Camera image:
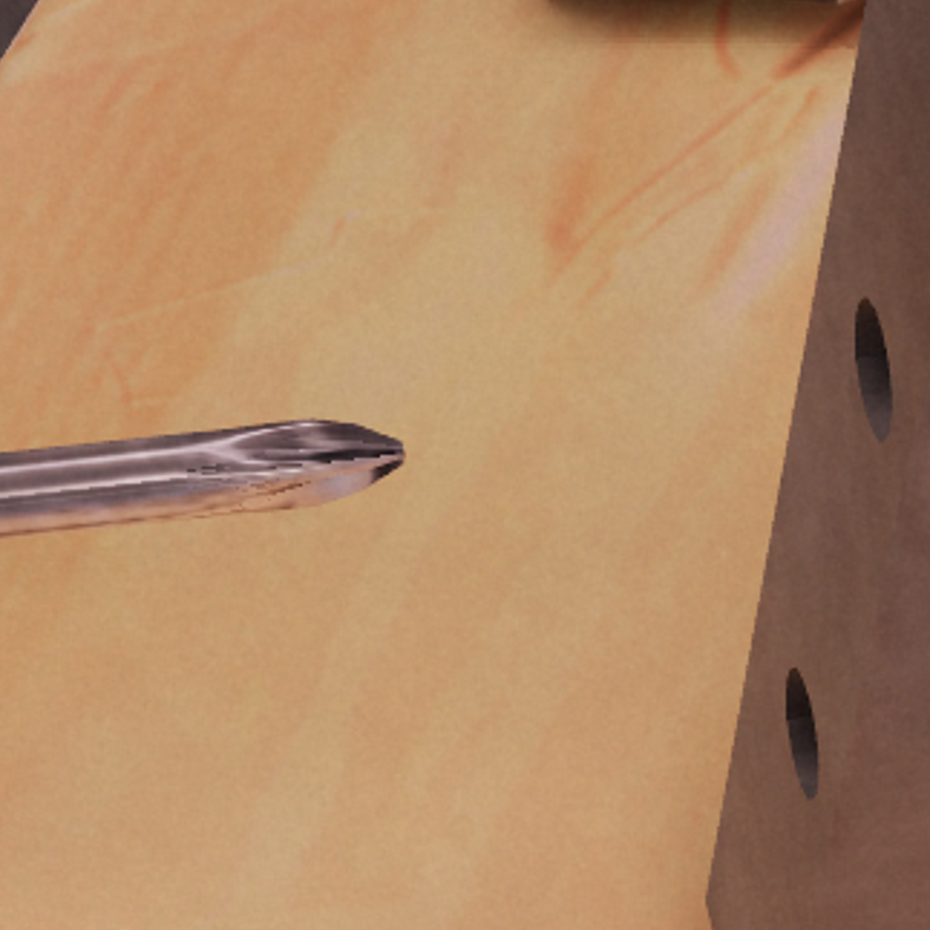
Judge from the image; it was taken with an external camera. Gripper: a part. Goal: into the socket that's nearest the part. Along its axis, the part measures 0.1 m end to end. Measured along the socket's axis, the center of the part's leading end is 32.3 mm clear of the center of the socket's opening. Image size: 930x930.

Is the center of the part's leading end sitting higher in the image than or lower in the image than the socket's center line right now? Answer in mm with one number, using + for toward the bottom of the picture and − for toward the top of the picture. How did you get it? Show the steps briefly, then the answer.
Leading end at [403, 452], socket at [872, 369]
Gap along the axis ≈ 32.3 mm
Pushed straight in, it lands at [868, 391]
Its miss has a component of 21.0 px toward the bottom of the picture
Scale that way ≈ 14.72 px/mm
Offset = 21.0 / 14.72 = 1.4 mm
Final answer: 1.4
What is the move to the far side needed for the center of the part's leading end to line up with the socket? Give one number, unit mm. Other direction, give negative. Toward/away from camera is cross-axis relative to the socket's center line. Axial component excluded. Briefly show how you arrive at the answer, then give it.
Leading end at [403, 452], socket at [872, 369]
Gap along the axis ≈ 32.3 mm
Pushed straight in, it lands at [868, 391]
Its miss has a component of 7.4 px to the far side
Scale that way ≈ 3.23 px/mm
Offset = 7.4 / 3.23 = 2.3 mm
Final answer: -2.3
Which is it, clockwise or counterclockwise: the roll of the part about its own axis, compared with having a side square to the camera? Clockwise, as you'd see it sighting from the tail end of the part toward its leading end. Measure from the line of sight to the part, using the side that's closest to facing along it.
Counterclockwise
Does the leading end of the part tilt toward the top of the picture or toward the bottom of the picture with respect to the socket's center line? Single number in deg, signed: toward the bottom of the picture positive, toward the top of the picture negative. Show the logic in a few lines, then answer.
Leading end at [403, 452]
20 mm back along its center line: [110, 484]
If it were straight, that would be at [110, 491]
The difference has a component of 7.1 px toward the top of the picture
At about 14.93 px/mm, that's 7.1 / 14.93 = 0.5 mm
Its tail end leans asin(0.5 / 20) = 1° that way, so its leading end points toward the bottom of the picture
Final answer: 1
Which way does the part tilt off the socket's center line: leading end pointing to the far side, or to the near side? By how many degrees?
2° to the far side
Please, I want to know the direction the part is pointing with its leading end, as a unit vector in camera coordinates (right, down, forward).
[0.98, -0.11, 0.16]
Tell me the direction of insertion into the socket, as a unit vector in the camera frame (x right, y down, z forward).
[0.98, -0.13, 0.14]
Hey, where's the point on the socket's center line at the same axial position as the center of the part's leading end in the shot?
[405, 431]
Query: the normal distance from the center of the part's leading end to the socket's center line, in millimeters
2.7
